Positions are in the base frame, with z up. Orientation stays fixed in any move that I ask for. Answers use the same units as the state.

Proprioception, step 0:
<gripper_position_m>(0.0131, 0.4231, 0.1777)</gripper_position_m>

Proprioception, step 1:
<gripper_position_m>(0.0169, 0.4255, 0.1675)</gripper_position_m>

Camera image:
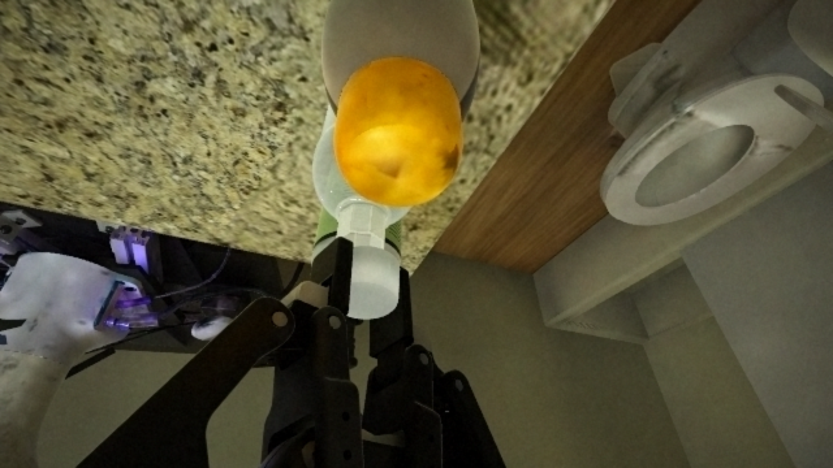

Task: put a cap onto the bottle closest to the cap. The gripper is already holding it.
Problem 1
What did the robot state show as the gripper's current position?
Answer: (0.0169, 0.4255, 0.1675)
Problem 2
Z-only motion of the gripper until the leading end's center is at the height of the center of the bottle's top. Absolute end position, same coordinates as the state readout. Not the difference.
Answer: (0.0169, 0.4255, 0.1549)
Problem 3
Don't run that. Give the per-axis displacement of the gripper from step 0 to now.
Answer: (0.0038, 0.0024, -0.0102)
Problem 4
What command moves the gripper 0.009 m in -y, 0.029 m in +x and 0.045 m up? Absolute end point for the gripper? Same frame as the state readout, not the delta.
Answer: (0.0459, 0.4165, 0.2125)
